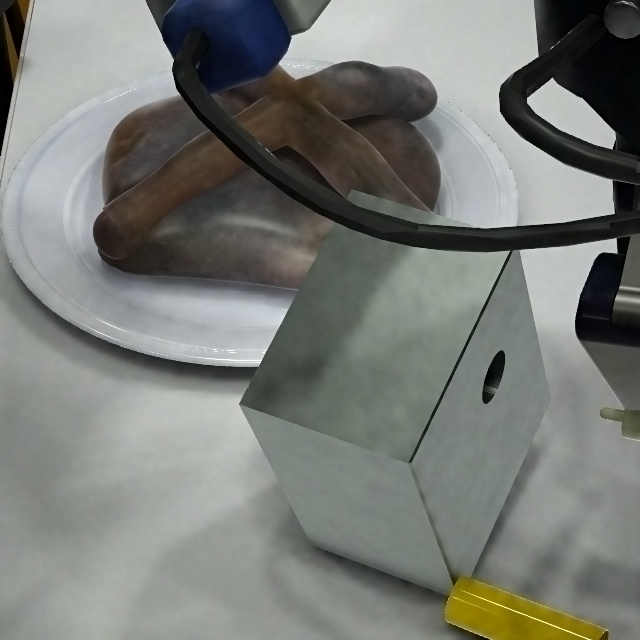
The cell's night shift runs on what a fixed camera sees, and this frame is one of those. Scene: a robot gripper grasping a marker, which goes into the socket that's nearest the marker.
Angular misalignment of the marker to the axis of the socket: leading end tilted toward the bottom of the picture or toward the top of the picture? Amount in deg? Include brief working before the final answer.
Leading end at (599, 412)
10 mm back along its center line: (635, 418)
If it were straight, that would be at (634, 423)
The difference has a component of 4.7 px toward the top of the picture
At about 3.66 px/mm, that's 4.7 / 3.66 = 1.3 mm
Its tail end leans asin(1.3 / 10) = 7° that way, so its leading end points toward the bottom of the picture
Final answer: 7° down
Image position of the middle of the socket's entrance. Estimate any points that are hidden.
(493, 377)
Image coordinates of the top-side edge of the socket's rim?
(502, 350)
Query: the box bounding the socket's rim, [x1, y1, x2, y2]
[482, 350, 505, 403]
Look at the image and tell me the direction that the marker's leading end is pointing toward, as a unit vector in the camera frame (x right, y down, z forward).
[-0.91, -0.16, 0.37]
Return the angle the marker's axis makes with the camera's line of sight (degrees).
76
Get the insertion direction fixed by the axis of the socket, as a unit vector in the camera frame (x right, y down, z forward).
[-0.88, -0.29, 0.37]
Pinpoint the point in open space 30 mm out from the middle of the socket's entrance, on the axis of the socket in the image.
(593, 409)
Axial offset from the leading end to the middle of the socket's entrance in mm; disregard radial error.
31.6 mm
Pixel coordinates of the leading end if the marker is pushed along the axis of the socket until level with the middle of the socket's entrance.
(494, 377)
